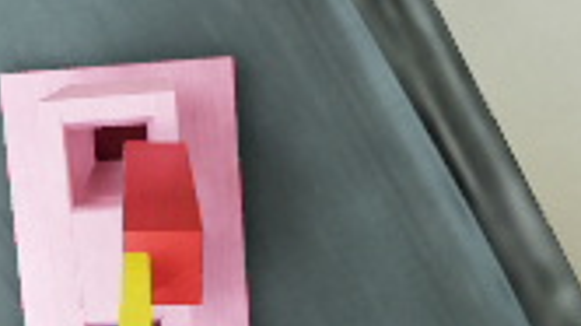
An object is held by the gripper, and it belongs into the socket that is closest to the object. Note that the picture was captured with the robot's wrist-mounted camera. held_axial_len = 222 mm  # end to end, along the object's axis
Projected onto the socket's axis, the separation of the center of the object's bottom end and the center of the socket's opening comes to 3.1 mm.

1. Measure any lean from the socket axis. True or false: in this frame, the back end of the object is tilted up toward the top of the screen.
False
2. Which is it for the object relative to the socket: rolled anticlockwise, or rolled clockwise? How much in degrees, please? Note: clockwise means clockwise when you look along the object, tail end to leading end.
5 deg clockwise
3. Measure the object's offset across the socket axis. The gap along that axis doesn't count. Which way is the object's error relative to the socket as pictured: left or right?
Right
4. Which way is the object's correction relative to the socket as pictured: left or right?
Left
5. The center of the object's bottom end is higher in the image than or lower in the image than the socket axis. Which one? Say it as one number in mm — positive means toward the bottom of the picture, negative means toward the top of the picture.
1.0
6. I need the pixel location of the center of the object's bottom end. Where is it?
(155, 170)
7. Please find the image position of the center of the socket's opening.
(111, 165)
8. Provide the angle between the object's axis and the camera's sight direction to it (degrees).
17
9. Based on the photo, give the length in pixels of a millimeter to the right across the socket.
4.1
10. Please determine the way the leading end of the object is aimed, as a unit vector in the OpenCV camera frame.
[-0.04, -0.33, 0.94]
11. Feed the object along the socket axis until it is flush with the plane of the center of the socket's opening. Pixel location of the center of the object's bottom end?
(155, 169)
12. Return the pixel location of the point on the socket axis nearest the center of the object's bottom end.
(111, 167)
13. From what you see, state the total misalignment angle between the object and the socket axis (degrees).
9
